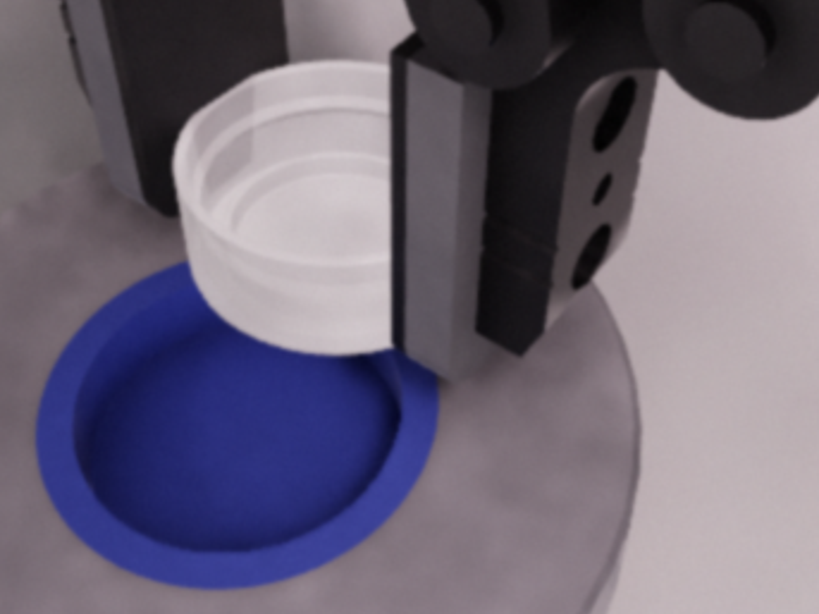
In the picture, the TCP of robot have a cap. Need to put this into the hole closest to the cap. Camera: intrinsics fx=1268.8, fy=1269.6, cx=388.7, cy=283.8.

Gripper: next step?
Tilt the cap's back end 5° to the left and 6° nearer to the camera, pivoting on its leading end. Move the cap 1.28 cm to the left and 1.58 cm nearer to the camera. Then slide it straight in.
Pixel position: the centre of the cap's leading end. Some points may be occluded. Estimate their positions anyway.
(338, 250)
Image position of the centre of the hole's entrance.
(237, 403)
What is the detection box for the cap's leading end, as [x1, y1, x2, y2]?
[190, 157, 486, 359]
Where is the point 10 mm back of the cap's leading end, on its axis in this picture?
(337, 176)
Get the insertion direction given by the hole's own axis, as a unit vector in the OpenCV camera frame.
[0.04, 0.63, 0.78]
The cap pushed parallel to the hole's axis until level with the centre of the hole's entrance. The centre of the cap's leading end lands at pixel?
(340, 261)
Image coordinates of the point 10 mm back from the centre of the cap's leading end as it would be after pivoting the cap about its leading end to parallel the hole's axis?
(331, 184)
